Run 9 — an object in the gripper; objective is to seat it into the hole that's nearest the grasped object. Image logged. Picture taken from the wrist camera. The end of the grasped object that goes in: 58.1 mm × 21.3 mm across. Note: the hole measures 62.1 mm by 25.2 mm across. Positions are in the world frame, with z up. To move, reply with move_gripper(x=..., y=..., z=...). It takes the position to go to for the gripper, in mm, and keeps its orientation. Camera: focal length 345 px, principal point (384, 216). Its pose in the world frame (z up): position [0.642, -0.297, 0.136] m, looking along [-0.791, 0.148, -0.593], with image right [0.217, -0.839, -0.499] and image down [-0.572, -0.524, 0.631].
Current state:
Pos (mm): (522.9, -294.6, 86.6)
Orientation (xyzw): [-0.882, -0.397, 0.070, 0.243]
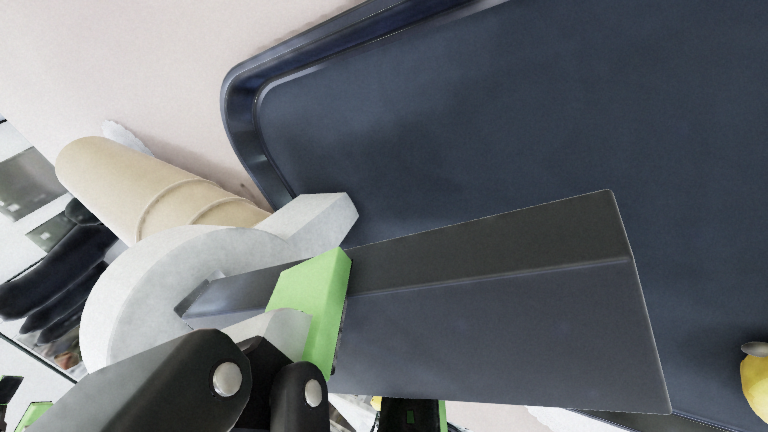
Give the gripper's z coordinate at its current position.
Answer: 86.6
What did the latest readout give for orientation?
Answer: [-0.882, -0.397, 0.070, 0.243]
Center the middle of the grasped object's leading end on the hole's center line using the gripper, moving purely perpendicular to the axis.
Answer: move_gripper(x=521.3, y=-296.1, z=85.0)
